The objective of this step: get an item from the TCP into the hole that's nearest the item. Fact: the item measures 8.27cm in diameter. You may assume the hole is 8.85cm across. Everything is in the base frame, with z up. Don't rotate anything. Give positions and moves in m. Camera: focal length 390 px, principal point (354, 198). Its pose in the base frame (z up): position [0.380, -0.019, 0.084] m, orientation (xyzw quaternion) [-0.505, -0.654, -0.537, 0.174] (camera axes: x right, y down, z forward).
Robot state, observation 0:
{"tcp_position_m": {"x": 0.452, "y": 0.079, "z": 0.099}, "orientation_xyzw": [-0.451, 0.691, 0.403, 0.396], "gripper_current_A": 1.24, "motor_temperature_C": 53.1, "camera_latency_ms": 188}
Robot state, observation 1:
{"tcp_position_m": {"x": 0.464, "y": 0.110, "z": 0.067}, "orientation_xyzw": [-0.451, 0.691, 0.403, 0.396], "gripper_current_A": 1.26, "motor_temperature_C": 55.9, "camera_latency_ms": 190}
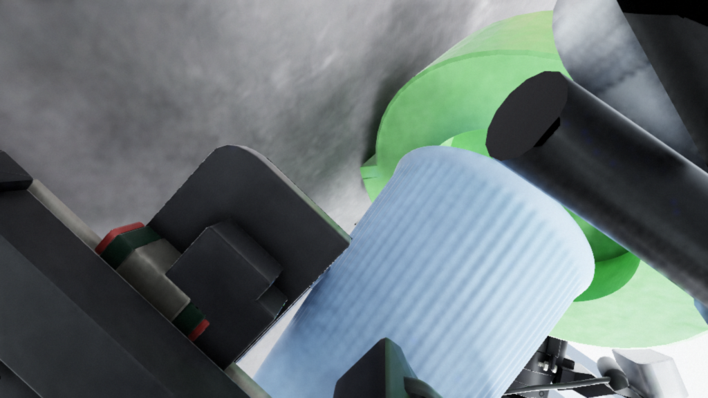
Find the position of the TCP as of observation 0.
{"x": 0.452, "y": 0.079, "z": 0.099}

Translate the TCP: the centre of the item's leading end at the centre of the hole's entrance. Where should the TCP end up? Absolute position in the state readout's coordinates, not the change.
{"x": 0.459, "y": 0.124, "z": 0.076}
